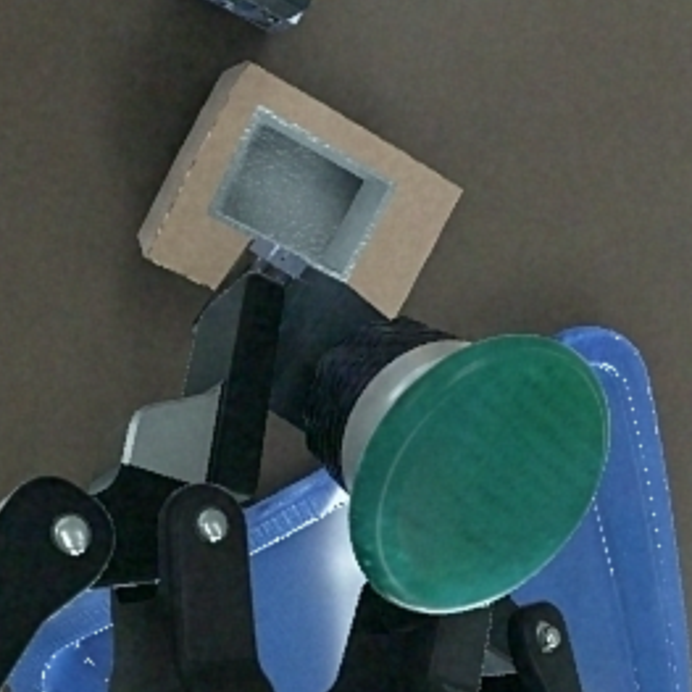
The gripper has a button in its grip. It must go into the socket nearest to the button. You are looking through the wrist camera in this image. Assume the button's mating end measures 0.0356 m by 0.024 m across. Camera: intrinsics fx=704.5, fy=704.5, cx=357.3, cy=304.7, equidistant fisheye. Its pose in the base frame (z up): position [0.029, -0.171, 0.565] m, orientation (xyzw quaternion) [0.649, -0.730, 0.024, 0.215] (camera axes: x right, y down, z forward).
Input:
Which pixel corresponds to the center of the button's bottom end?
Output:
[281, 324]
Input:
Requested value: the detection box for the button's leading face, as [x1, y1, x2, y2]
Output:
[187, 235, 367, 405]
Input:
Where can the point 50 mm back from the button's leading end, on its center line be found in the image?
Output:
[389, 413]
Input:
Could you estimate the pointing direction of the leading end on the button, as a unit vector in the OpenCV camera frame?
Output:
[-0.43, -0.25, 0.87]
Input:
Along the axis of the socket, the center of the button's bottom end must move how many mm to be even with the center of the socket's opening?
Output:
31.7 mm
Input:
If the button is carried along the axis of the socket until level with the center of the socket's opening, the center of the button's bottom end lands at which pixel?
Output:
[251, 291]
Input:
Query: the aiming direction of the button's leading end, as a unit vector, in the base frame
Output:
[0.02, 0.09, -1.00]
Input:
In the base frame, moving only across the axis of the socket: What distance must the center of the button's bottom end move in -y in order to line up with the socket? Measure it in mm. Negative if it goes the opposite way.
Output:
15.9
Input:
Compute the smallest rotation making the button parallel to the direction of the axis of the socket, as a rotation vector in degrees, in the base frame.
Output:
[-5, 1, 0]
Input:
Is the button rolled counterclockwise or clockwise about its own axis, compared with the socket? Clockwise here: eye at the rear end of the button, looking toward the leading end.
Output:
Clockwise
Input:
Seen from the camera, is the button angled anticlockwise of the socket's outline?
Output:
No
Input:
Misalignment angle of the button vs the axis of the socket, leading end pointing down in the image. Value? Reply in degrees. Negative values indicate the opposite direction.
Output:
-0.7
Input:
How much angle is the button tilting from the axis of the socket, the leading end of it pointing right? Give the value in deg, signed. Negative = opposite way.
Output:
-5.1
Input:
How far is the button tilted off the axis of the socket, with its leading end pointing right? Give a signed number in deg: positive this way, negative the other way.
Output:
-5.1
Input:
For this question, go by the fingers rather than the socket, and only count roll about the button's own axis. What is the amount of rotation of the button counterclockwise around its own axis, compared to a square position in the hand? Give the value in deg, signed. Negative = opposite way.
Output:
-12.3
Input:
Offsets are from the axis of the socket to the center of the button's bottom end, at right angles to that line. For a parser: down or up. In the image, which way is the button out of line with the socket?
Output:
down
